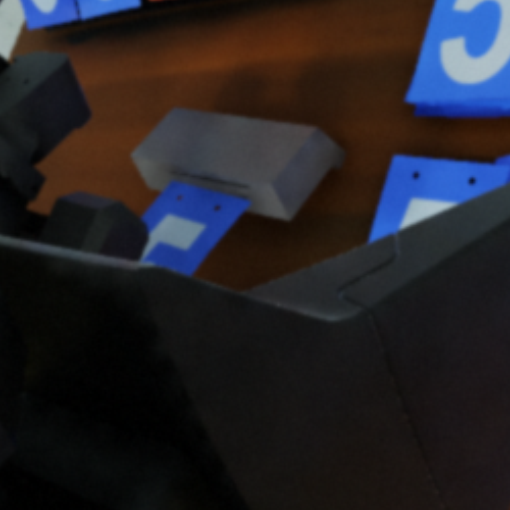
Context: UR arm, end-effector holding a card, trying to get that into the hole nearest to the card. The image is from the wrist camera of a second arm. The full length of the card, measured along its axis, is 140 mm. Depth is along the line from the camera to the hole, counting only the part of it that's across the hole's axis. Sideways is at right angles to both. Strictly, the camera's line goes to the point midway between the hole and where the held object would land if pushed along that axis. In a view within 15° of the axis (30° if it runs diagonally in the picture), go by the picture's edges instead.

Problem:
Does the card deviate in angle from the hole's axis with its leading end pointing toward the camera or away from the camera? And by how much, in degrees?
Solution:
toward, 1°

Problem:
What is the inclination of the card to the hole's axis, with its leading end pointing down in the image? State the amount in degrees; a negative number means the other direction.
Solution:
0

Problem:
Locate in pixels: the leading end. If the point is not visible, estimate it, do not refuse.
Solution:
(209, 189)

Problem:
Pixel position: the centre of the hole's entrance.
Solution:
(207, 178)

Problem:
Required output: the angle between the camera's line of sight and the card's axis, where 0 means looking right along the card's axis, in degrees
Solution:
66°

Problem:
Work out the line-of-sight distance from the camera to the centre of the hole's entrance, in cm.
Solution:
52.2 cm

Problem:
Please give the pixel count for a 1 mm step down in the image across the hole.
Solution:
1.7

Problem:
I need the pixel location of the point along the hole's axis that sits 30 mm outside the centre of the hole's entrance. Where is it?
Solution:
(177, 215)

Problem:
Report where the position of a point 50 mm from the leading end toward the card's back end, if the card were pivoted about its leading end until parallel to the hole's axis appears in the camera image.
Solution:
(160, 252)

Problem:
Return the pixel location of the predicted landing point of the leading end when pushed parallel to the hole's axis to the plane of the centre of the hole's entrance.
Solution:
(212, 186)

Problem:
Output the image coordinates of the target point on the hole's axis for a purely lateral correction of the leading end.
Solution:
(204, 181)
